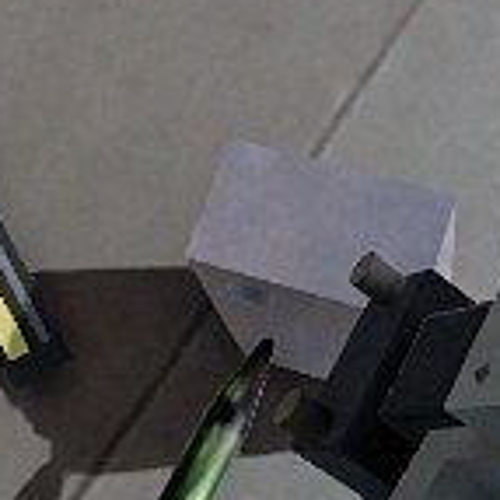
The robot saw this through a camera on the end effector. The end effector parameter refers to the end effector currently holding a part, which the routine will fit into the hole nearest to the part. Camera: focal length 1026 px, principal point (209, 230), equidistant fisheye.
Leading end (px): (270, 337)
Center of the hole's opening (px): (250, 293)
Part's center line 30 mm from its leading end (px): (206, 460)
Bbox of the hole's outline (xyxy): [226, 282, 274, 304]
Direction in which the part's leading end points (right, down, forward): [0.45, -0.78, 0.44]
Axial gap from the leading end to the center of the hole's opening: 6 mm
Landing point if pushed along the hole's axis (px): (280, 309)
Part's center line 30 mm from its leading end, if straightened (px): (221, 471)
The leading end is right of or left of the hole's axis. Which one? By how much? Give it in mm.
Right, 7 mm
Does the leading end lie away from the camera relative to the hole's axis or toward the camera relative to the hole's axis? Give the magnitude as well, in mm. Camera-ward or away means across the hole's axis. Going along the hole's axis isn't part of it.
Unclear from this view: probably between 3 mm toward and 9 mm away. I'd look again from closer, or from another side.
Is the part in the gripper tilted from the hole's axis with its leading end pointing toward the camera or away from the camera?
Away
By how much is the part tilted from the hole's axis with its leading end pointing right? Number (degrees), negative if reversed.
7
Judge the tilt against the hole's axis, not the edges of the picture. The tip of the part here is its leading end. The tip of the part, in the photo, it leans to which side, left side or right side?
right
